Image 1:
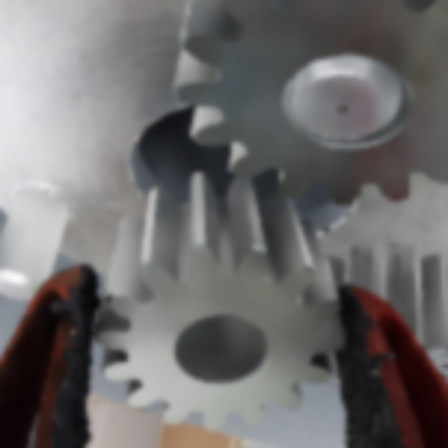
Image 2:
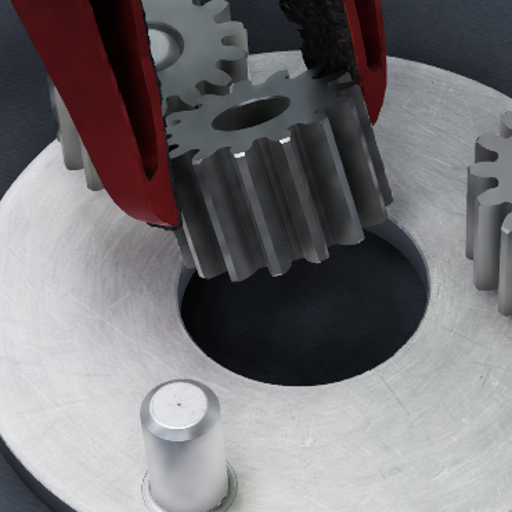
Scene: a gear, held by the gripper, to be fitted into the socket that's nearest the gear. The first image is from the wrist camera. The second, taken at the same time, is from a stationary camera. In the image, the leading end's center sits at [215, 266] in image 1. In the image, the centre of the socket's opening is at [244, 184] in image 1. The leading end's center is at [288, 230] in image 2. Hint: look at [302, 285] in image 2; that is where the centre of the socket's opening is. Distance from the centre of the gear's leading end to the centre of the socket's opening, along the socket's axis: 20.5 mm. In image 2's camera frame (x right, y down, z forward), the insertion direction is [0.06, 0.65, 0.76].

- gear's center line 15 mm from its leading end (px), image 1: [218, 313]
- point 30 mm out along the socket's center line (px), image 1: [228, 309]
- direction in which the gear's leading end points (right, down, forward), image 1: [0.04, -0.54, 0.84]
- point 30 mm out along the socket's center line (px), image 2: [296, 184]
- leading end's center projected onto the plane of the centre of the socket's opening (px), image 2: [292, 298]
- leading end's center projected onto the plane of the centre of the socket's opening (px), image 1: [227, 184]
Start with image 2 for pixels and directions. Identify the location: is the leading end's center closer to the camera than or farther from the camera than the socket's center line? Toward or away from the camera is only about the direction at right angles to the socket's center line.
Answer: closer
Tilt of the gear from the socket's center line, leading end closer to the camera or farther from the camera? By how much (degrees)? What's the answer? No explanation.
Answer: 26° closer
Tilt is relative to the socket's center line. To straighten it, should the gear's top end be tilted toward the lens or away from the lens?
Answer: Toward the lens, 26 degrees.
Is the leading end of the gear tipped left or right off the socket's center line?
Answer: right
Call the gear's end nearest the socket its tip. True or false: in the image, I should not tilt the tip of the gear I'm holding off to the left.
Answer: False
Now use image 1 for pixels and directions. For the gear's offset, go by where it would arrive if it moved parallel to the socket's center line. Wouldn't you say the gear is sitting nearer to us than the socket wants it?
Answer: No
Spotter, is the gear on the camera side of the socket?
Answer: No
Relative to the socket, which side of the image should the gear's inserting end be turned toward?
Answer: Right
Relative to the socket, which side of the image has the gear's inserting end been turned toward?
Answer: Left
